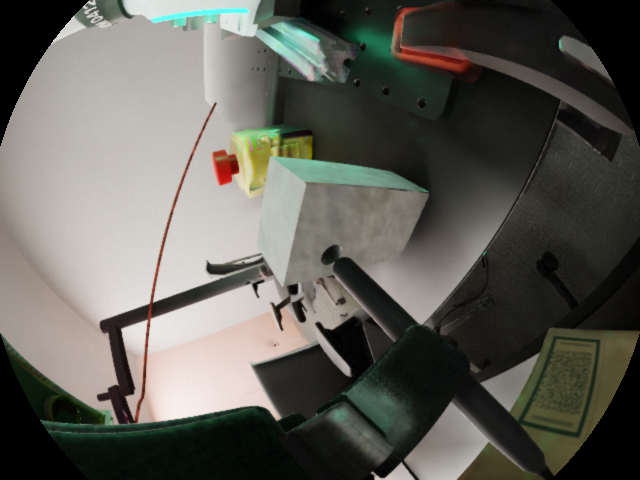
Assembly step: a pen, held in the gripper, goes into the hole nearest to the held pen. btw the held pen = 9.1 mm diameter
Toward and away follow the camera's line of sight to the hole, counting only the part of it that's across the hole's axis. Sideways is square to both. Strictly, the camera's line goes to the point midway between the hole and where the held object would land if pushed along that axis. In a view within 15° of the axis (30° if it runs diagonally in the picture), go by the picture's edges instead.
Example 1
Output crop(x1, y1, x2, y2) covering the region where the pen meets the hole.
crop(300, 200, 420, 320)
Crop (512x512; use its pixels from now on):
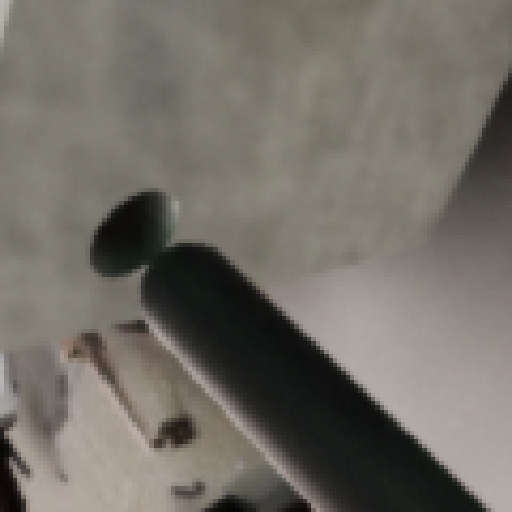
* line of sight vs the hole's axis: 54°
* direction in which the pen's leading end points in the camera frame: [-0.50, -0.50, 0.71]
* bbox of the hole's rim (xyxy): [89, 189, 179, 278]
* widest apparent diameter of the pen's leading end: 94 px
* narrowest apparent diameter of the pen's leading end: 56 px
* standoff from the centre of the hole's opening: 9 mm
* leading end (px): (170, 274)
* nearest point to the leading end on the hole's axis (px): (190, 293)
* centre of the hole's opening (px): (135, 234)
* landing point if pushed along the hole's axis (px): (114, 214)
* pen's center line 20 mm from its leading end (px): (309, 417)
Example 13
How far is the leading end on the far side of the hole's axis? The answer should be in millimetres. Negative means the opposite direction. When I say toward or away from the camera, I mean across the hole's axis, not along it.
-5
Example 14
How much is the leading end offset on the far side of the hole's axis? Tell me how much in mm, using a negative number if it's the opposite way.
-5
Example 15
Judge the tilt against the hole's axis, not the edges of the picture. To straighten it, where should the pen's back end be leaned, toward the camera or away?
It should be leaned away from the camera.
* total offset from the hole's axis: 5 mm
